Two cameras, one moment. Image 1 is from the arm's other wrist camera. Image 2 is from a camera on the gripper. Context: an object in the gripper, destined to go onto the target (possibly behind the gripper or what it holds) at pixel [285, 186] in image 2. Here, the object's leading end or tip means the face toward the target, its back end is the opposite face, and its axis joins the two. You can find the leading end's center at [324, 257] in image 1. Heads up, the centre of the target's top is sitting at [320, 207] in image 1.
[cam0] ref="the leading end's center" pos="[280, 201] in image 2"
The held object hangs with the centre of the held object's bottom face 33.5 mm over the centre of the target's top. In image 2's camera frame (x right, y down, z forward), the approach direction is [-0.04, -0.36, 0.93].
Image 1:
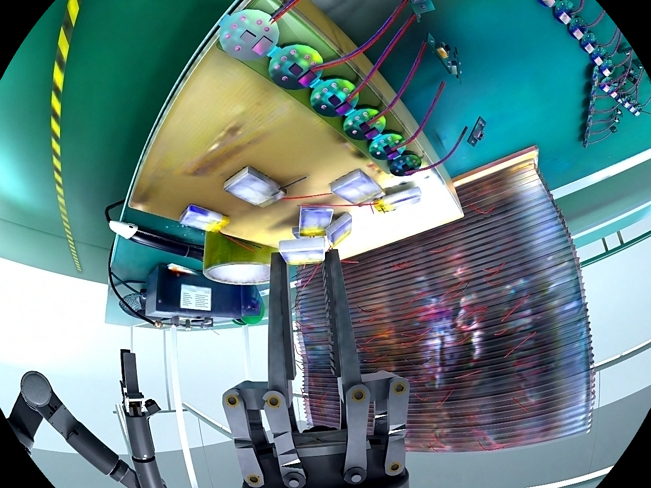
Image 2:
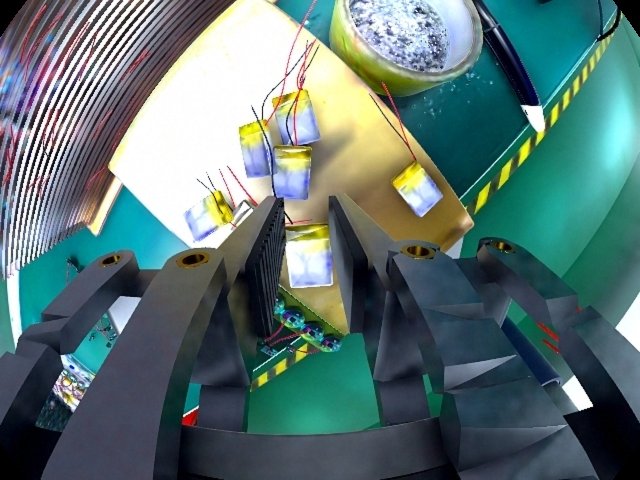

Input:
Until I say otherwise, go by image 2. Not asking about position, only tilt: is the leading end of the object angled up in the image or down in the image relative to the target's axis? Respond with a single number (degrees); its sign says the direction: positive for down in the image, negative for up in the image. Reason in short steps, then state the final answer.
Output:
Leading end at [280, 201]
10 mm back along its center line: [277, 205]
If it were straight, that would be at [277, 206]
The difference has a component of 1.5 px up in the image
At about 2.43 px/mm, that's 1.5 / 2.43 = 0.6 mm
Its back end leans asin(0.6 / 10) = 3° that way, so its leading end points down in the image
=> 3
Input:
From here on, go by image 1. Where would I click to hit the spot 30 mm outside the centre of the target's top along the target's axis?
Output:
[324, 252]
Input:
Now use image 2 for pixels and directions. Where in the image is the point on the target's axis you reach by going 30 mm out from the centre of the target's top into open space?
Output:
[280, 197]
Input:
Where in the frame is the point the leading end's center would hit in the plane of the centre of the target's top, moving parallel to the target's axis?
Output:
[286, 187]
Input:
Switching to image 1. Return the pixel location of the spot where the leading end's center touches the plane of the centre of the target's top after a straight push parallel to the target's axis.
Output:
[319, 206]
